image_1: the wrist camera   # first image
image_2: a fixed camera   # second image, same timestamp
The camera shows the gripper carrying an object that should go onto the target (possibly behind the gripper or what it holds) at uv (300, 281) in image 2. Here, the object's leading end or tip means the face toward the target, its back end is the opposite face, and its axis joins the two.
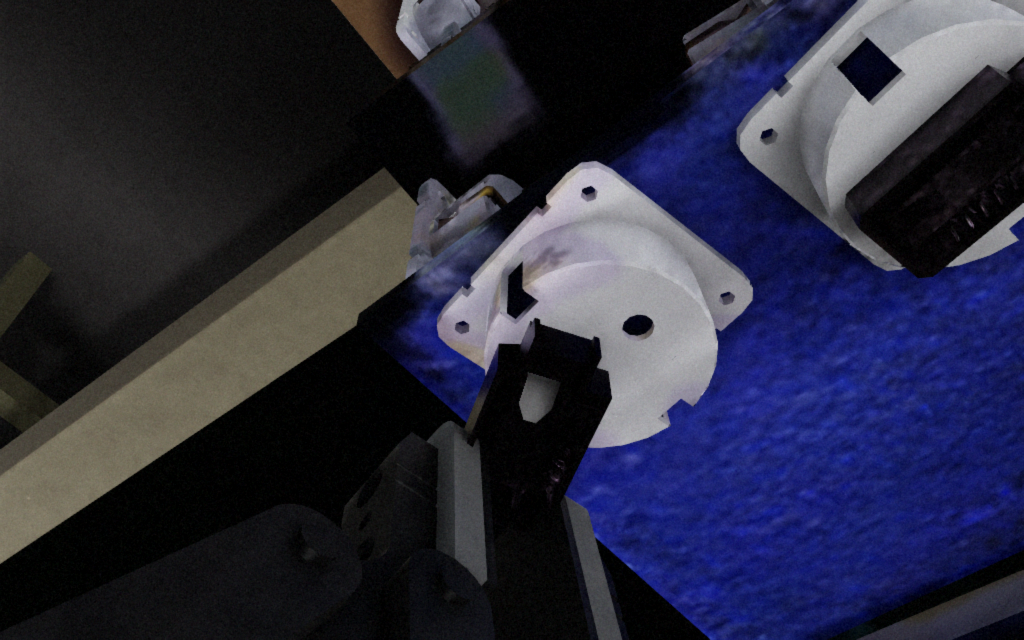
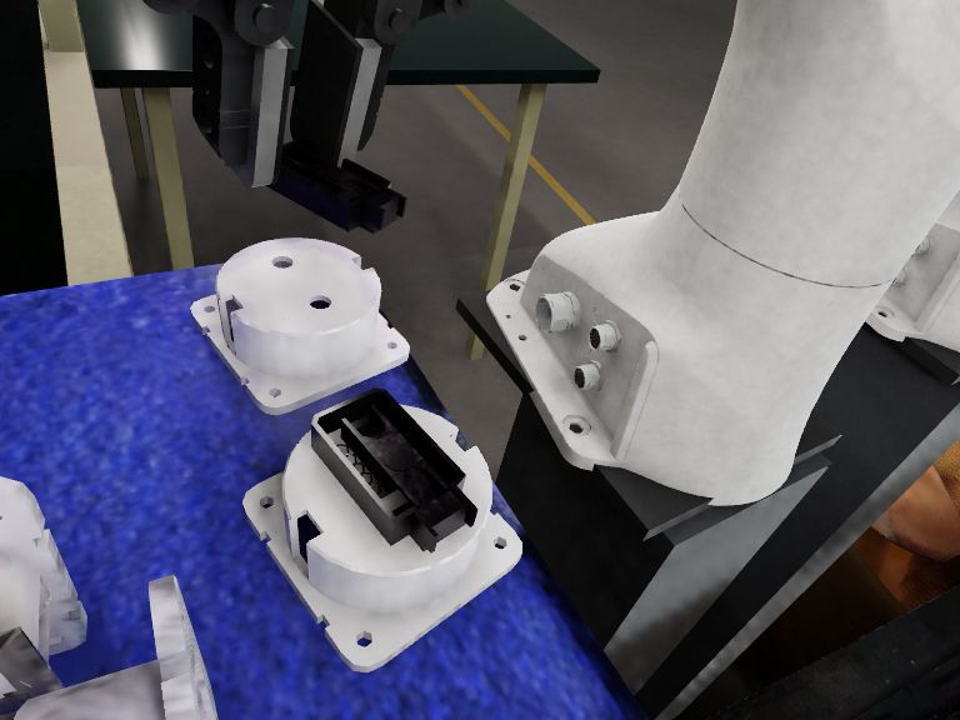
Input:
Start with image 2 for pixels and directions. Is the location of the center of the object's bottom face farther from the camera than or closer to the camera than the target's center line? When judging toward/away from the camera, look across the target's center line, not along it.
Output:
Farther
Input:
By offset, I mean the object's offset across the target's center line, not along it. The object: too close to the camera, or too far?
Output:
Too far
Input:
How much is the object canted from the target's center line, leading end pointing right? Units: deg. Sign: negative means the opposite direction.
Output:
-4
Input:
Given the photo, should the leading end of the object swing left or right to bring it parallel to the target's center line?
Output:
Right
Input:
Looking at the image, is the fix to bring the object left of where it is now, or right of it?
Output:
The fix is to bring it left.
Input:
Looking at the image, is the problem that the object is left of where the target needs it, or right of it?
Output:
It's right of it.
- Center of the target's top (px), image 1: [600, 362]
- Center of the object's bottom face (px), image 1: [527, 416]
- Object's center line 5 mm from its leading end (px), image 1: [527, 435]
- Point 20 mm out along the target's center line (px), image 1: [612, 438]
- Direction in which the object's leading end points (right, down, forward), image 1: [0.01, -0.50, 0.86]
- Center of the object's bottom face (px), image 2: [331, 198]
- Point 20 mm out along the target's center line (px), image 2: [300, 214]
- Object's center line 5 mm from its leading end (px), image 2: [333, 181]
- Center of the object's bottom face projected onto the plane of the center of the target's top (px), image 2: [329, 256]
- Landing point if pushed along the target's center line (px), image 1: [525, 349]
